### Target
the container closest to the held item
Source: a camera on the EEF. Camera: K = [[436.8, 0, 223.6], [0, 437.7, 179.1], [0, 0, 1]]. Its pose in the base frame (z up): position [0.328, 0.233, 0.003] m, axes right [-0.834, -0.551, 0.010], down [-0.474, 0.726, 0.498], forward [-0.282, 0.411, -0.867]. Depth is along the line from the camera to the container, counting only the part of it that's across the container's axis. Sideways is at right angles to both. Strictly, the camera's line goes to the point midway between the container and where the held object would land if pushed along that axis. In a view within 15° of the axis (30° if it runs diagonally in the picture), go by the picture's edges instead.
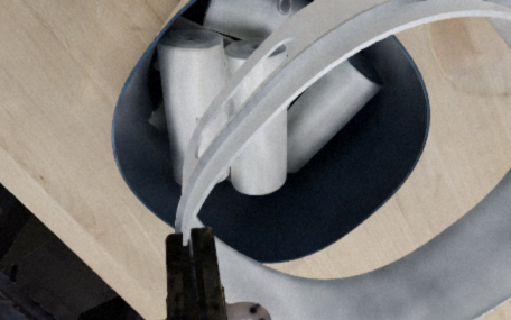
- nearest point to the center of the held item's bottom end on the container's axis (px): [276, 174]

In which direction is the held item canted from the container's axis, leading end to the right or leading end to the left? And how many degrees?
2° left

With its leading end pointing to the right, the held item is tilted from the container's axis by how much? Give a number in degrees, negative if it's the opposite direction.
-2

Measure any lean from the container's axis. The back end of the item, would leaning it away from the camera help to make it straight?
No

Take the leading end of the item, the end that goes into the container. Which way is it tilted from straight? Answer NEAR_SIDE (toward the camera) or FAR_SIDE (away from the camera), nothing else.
NEAR_SIDE

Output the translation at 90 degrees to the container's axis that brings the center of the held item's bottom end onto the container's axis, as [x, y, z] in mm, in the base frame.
[23.7, 20.9, 0.0]

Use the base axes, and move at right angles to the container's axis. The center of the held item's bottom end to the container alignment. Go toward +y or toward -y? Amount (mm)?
20.9 mm +y

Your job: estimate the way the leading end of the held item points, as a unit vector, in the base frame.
[0.15, -0.05, -0.99]
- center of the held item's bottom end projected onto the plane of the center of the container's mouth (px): [338, 132]
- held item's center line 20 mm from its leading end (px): [377, 196]
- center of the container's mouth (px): [268, 141]
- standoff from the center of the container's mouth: 30.6 mm

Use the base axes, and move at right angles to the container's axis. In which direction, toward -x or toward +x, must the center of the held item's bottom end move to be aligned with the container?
+x
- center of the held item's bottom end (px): [357, 164]
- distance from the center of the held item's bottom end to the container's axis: 31.6 mm
